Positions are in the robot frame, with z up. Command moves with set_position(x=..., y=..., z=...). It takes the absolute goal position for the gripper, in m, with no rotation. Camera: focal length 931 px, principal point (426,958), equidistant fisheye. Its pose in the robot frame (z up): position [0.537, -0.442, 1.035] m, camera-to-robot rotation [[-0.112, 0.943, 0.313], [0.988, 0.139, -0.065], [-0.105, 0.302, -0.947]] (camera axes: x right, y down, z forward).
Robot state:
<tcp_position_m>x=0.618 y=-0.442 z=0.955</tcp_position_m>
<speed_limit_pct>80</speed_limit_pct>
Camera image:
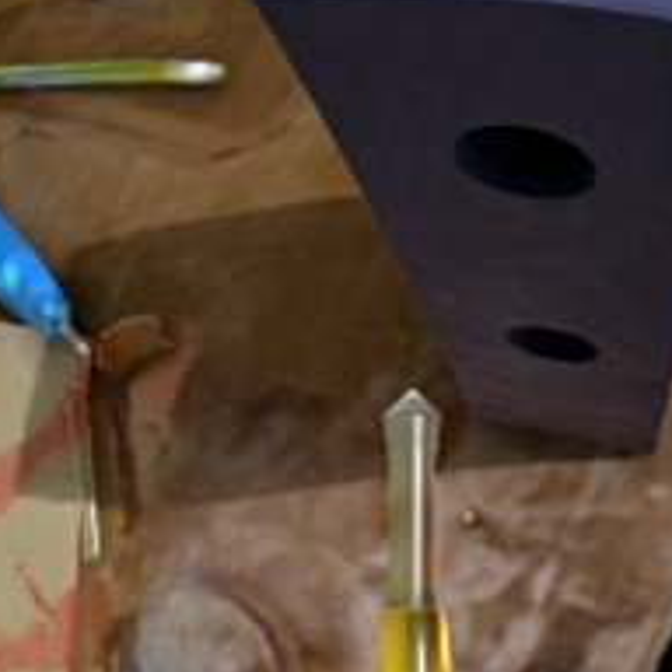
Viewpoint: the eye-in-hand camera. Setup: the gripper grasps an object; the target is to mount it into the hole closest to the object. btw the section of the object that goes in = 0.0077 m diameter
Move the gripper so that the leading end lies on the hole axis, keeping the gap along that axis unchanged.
set_position(x=0.618, y=-0.438, z=0.955)

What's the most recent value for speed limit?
80%
